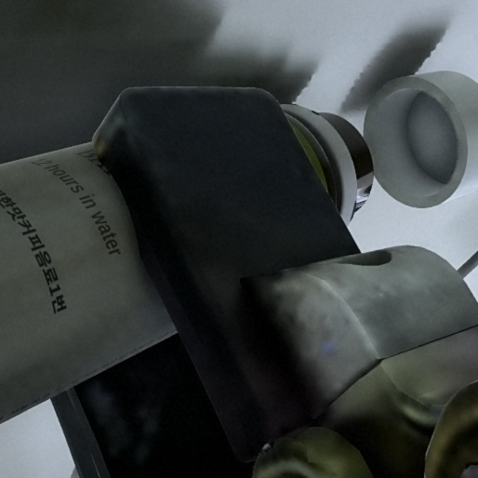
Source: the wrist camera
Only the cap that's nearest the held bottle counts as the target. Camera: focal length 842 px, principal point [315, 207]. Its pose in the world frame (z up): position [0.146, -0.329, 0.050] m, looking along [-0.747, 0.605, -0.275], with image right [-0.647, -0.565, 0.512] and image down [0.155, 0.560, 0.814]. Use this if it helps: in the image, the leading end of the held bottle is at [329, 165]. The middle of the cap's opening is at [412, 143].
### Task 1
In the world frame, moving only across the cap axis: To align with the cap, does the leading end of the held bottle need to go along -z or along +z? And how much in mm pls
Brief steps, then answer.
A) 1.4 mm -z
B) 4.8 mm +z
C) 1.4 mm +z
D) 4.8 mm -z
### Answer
Move toward the bottom of the picture ≈ 0.1 mm, along [-0.05, 0.42, 0.91]
Move to the far side ≈ -3.1 mm, along [-0.11, 0.90, -0.42]
z: 0.1 × 0.91 + -3.1 × -0.42 = 1.4 mm
Final answer: C
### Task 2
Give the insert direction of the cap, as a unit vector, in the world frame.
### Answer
[-0.99, -0.12, 0.00]
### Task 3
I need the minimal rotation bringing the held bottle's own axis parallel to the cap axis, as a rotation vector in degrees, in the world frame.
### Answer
[-1, 7, 6]
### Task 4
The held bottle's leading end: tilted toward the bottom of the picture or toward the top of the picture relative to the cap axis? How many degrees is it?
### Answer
3° up
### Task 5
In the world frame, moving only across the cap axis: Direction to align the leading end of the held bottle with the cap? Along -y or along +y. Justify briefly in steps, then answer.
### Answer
Move toward the bottom of the picture ≈ 0.1 mm, along [-0.05, 0.42, 0.91]
Move to the far side ≈ -3.1 mm, along [-0.11, 0.90, -0.42]
y: 0.1 × 0.42 + -3.1 × 0.9 = -2.7 mm
Final answer: -y
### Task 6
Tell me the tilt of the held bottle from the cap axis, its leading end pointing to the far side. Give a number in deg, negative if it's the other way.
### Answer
+8
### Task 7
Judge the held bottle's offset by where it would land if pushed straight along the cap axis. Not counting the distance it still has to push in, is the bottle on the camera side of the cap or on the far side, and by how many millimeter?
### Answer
On the far side, 3.1 mm.
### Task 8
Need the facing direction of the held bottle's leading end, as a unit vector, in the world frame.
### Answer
[-0.99, -0.01, -0.12]
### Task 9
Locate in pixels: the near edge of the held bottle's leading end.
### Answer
[372, 153]
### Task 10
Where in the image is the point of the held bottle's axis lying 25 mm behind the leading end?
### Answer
[217, 207]
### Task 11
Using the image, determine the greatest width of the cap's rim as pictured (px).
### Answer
110
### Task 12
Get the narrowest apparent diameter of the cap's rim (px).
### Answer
84
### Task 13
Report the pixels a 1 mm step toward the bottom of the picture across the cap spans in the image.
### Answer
6.2
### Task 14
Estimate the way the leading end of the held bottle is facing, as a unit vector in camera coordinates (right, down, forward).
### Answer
[0.59, -0.26, 0.77]
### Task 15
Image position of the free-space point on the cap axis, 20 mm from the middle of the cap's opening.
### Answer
[325, 166]
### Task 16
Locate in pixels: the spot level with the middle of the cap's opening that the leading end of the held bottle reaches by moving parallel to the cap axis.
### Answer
[398, 146]
